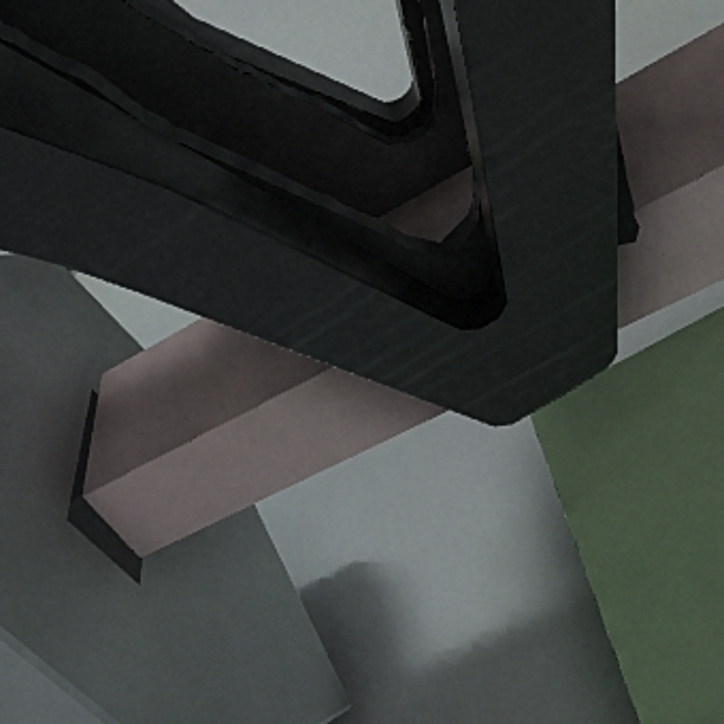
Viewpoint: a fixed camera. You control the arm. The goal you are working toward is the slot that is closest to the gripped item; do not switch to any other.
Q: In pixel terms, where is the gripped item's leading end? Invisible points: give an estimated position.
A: (119, 461)
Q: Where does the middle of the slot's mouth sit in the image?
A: (114, 481)
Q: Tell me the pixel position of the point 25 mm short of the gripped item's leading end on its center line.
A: (342, 344)
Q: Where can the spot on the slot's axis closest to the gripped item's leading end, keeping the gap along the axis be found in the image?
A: (131, 470)
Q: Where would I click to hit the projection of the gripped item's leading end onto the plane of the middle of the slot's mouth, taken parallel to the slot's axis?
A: (102, 471)
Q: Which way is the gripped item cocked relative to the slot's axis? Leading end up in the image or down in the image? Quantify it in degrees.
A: 4° up
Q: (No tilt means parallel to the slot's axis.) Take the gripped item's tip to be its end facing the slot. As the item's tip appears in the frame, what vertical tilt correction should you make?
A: Tip tilted down
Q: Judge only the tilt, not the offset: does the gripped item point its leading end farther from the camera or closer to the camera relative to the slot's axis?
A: Closer
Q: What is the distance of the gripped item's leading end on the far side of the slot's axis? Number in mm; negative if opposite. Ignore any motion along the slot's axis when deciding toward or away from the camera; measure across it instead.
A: -1
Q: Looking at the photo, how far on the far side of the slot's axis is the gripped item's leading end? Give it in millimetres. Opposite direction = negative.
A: -1
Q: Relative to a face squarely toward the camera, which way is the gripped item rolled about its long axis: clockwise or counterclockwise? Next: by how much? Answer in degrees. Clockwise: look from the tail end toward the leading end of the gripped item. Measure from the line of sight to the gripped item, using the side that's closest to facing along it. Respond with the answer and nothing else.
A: 31° counterclockwise
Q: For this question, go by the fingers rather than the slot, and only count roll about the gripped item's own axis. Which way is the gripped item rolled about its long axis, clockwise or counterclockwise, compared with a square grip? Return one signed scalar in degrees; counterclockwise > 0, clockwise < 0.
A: -1
